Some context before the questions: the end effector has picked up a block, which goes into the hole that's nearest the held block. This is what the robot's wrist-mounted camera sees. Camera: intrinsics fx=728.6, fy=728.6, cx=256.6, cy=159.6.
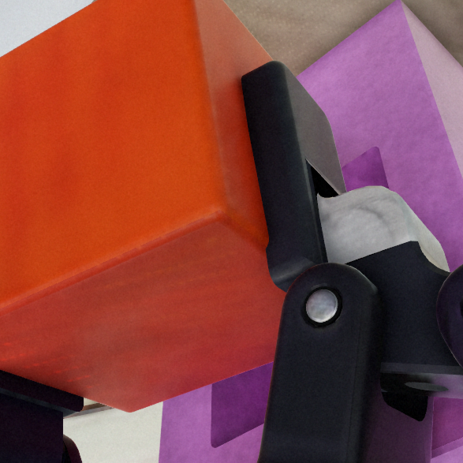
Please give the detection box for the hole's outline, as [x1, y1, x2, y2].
[210, 142, 426, 450]
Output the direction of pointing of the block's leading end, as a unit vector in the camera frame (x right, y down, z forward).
[0.49, 0.45, 0.75]
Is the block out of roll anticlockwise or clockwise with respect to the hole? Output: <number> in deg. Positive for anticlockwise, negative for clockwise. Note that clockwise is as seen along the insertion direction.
-2
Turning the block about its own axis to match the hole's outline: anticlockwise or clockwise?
Anticlockwise
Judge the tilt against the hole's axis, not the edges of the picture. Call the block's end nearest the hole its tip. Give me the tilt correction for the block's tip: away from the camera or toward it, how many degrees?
Toward the camera, 19°
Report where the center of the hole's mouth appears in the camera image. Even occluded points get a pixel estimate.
(299, 288)
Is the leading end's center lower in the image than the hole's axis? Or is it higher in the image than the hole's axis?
Lower
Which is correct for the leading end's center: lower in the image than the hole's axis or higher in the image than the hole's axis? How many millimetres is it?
2.2 mm lower
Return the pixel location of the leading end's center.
(227, 252)
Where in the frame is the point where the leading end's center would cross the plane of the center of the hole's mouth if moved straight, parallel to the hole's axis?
(295, 297)
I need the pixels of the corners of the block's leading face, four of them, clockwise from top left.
(121, 196), (314, 104), (372, 331), (131, 415)
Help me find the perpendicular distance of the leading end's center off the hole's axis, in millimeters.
2.3
